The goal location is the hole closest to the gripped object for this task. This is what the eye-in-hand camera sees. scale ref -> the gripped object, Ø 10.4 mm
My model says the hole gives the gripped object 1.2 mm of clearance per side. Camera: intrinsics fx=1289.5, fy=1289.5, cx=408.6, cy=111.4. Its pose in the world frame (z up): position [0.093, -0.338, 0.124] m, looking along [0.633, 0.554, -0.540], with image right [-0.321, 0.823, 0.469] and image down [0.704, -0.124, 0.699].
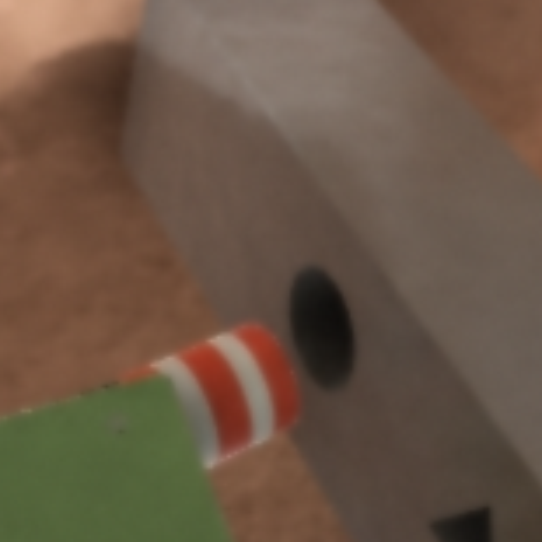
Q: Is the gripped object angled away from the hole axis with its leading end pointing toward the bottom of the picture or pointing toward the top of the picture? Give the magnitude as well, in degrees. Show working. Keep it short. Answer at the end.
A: Leading end at (282, 369)
10 mm back along its center line: (187, 412)
If it were straight, that would be at (185, 395)
The difference has a component of 17.0 px toward the bottom of the picture
At about 11.31 px/mm, that's 17.0 / 11.31 = 1.5 mm
Its back end leans asin(1.5 / 10) = 9° that way, so its leading end points toward the top of the picture
So: up, 9°

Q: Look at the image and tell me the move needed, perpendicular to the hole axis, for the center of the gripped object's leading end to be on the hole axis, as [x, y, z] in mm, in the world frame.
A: [1.6, 0.0, -4.2]

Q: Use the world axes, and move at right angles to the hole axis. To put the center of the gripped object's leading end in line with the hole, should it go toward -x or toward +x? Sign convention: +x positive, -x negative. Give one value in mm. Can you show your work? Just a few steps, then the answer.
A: Move toward the bottom of the picture ≈ -2.8 mm, along [0.50, 0.00, 0.87]
Move further from the camera ≈ 3.4 mm, along [0.87, 0.00, -0.50]
x: -2.8 × 0.5 + 3.4 × 0.87 = 1.6 mm
So: 1.6

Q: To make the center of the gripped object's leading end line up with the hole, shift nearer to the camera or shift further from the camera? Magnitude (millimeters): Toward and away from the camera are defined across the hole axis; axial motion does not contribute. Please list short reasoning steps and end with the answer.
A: Leading end at (282, 369), hole at (320, 328)
Gap along the axis ≈ 6.7 mm
Pushed straight in, it lands at (343, 353)
Its miss has a component of 16.7 px nearer to the camera
Scale that way ≈ 4.87 px/mm
Offset = 16.7 / 4.87 = 3.4 mm
So: further, 3.4 mm

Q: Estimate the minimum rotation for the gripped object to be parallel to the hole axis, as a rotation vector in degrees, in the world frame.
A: [6, 0, -7]

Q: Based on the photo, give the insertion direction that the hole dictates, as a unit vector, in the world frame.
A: [0.00, 1.00, 0.00]

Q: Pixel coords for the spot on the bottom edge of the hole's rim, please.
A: (336, 392)

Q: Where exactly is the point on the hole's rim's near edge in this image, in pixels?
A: (351, 320)

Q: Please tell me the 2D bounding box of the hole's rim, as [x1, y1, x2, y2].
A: [289, 265, 354, 392]

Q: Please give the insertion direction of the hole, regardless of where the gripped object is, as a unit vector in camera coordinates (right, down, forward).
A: [0.82, -0.12, 0.55]

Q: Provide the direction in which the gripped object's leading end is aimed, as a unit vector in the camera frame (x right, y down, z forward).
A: [0.81, -0.28, 0.52]
